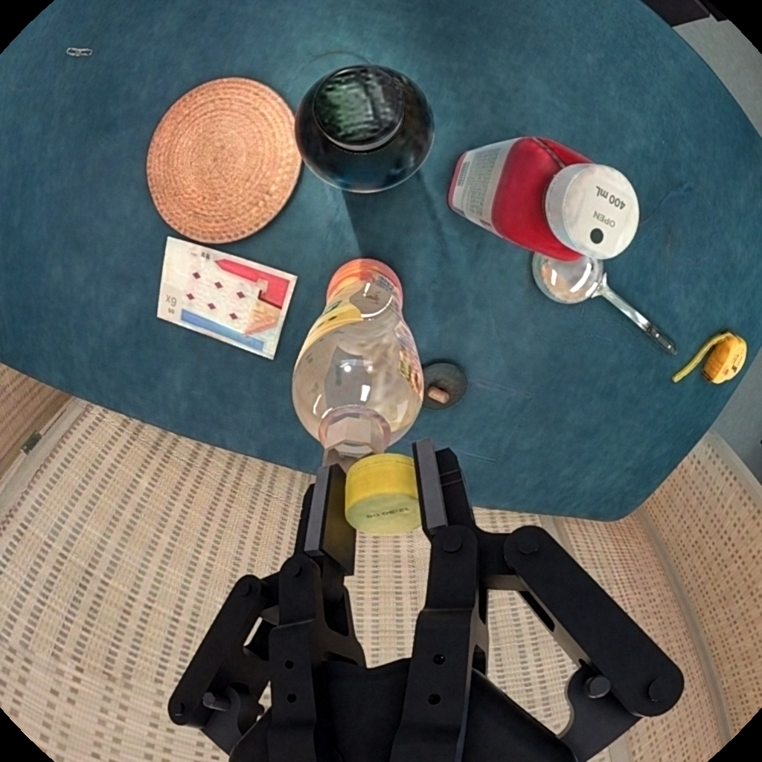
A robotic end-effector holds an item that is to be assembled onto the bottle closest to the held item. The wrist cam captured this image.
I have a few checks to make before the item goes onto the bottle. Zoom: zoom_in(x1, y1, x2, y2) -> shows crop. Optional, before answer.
zoom_in(290, 390, 540, 640)
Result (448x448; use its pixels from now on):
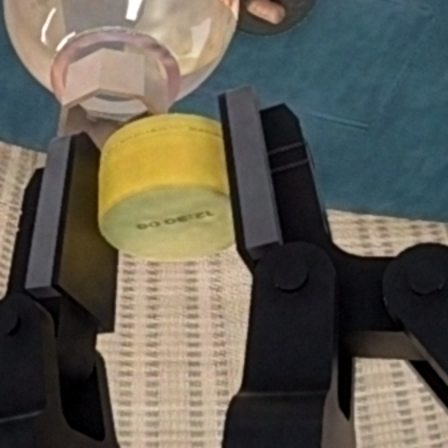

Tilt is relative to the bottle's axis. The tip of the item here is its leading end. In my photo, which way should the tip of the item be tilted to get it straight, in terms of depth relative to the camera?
Away from the camera

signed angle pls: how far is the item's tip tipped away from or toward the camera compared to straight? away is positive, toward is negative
-4°

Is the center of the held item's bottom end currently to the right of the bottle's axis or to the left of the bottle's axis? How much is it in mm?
13.2 mm right

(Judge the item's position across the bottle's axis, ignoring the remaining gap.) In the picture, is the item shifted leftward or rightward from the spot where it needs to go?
It's shifted rightward.
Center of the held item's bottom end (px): (172, 159)
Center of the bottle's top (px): (111, 129)
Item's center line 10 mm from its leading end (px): (174, 198)
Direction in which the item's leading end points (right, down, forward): [-0.03, -0.60, 0.80]
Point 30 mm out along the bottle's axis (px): (104, 242)
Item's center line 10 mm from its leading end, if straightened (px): (173, 196)
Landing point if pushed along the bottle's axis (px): (171, 129)
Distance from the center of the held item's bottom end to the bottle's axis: 13.2 mm
